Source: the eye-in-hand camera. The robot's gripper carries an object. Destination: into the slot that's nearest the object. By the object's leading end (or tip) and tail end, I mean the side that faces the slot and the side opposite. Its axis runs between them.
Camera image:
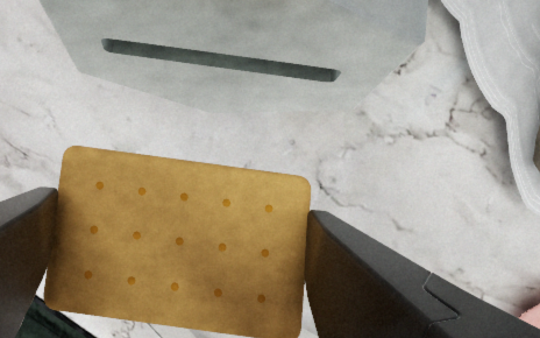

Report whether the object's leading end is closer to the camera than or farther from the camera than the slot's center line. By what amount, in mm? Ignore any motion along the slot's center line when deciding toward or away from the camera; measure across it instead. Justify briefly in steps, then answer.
Leading end at [188, 161], slot at [219, 60]
Gap along the axis ≈ 27.4 mm
Pushed straight in, it lands at [204, 51]
Its miss has a component of 6.6 px closer to the camera
Scale that way ≈ 1.58 px/mm
Offset = 6.6 / 1.58 = 4.2 mm
Answer: 4.2 mm closer
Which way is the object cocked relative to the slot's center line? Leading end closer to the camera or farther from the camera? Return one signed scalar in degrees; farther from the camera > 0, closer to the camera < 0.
-1
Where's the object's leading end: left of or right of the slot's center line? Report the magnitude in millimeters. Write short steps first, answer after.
Leading end at [188, 161], slot at [219, 60]
Gap along the axis ≈ 27.4 mm
Pushed straight in, it lands at [204, 51]
Its miss has a component of 16.5 px left
Scale that way ≈ 4.07 px/mm
Offset = 16.5 / 4.07 = 4.1 mm
Answer: 4.1 mm left
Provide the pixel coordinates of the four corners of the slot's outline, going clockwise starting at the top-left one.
[99, 36], [343, 70], [333, 83], [104, 51]
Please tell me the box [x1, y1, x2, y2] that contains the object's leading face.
[65, 142, 311, 180]
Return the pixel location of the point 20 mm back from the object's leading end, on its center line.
[176, 247]
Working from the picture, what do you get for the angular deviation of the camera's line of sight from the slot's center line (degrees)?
68
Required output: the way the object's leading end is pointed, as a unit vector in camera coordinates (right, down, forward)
[0.13, -0.98, 0.13]
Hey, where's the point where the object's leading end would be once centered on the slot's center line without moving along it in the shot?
[204, 167]
